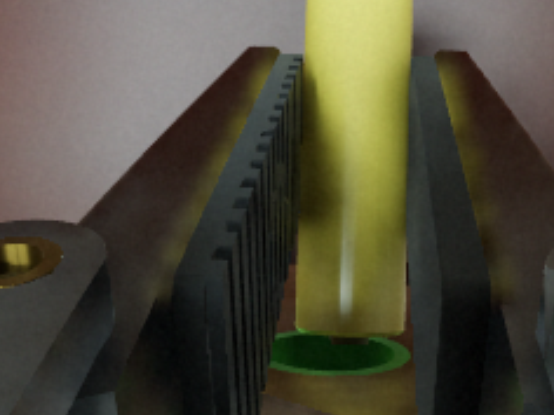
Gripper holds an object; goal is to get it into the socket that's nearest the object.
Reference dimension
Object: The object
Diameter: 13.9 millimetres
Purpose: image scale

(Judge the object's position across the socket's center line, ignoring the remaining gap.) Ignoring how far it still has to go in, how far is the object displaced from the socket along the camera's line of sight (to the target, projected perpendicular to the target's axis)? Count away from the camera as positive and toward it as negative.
-2.1 mm
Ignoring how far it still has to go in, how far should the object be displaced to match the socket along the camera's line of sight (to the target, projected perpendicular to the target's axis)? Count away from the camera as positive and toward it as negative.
+2.1 mm
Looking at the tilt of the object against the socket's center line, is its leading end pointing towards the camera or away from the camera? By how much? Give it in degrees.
11° towards
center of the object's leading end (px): (349, 343)
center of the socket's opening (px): (328, 351)
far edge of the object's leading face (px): (349, 339)
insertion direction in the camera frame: [-0.04, 0.98, 0.19]
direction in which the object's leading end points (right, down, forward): [-0.03, 1.00, 0.01]
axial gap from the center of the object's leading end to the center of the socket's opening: 1.7 mm
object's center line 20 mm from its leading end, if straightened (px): (355, 188)
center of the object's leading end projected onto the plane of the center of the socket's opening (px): (349, 356)
